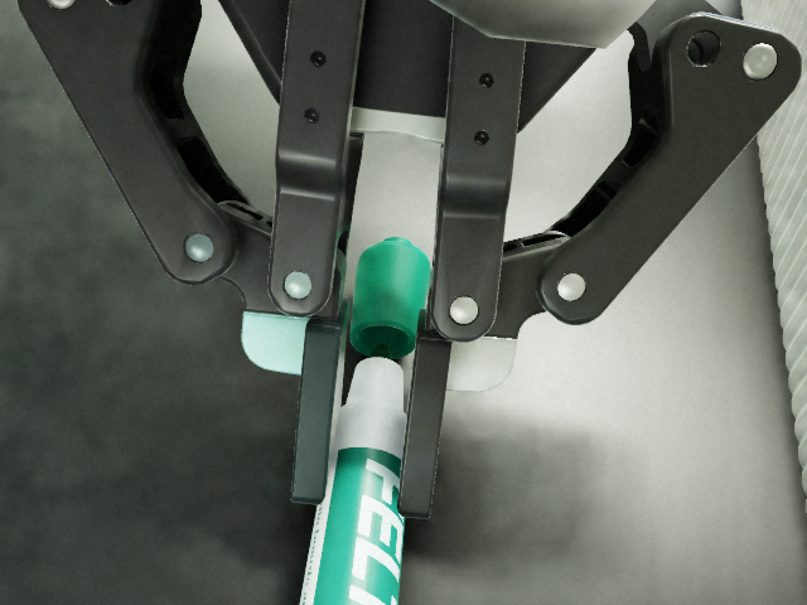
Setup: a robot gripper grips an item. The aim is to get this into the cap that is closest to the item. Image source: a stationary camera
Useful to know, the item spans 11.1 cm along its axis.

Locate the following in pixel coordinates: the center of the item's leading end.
(382, 346)
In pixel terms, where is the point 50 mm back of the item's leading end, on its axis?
(356, 549)
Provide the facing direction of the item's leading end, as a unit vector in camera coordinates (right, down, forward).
[0.08, -0.75, 0.66]
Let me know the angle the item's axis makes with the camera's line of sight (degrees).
52°
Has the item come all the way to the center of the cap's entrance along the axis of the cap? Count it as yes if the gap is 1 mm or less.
Yes
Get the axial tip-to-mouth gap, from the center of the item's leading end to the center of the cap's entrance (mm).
0.5 mm
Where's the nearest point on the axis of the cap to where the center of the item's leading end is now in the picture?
(382, 343)
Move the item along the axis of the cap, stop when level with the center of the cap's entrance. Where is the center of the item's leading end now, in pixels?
(382, 345)
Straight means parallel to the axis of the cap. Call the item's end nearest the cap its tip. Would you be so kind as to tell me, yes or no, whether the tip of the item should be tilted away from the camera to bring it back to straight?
No
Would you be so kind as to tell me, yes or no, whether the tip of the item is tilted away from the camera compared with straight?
Yes
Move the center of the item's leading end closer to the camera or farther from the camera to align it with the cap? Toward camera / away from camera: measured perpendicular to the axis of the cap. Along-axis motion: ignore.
Closer
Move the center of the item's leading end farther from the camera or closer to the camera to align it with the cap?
Closer
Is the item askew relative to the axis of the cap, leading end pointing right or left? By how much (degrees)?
0°
